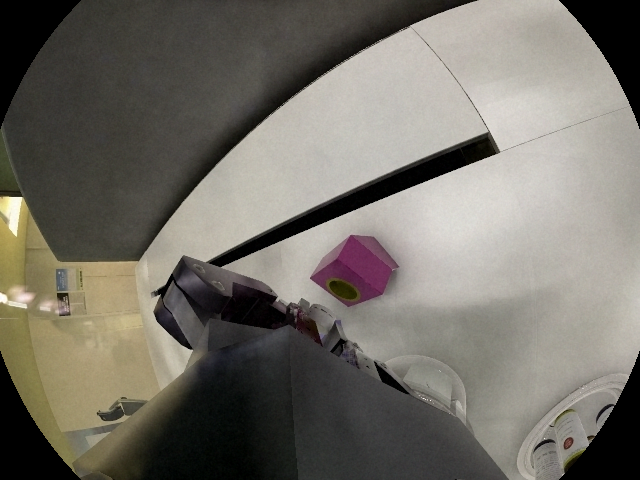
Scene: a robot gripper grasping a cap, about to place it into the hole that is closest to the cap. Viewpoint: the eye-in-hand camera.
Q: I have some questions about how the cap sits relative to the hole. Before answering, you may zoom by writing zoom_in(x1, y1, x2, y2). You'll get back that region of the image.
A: zoom_in(280, 250, 380, 350)
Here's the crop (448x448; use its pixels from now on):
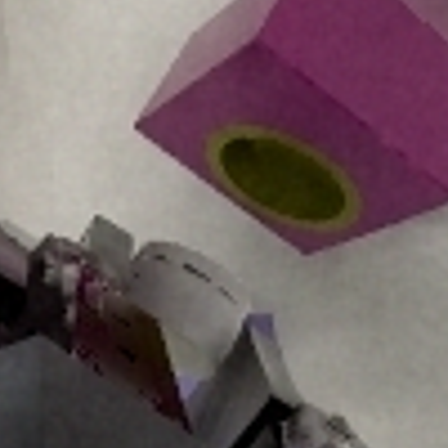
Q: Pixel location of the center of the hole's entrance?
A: (281, 180)
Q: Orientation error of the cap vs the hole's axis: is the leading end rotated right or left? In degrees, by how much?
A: Right, 1°
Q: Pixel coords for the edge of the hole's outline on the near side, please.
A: (299, 150)
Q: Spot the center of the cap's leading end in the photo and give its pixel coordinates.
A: (193, 278)
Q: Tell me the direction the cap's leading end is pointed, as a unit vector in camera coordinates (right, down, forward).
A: [0.46, -0.64, 0.61]
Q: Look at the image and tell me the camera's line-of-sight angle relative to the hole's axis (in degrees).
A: 61°
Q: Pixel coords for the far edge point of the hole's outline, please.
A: (266, 207)
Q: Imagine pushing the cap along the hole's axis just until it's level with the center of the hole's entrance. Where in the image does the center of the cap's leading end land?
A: (245, 184)
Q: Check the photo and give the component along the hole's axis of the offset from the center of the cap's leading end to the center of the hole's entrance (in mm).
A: 20 mm
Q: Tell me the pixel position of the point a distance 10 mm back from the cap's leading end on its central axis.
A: (165, 326)
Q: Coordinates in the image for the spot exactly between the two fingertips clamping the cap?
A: (157, 333)
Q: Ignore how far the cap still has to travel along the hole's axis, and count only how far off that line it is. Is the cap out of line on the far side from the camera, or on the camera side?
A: On the far side from the camera, 7 mm.
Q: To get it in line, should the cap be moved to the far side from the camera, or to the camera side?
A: To the camera side, 7 mm.
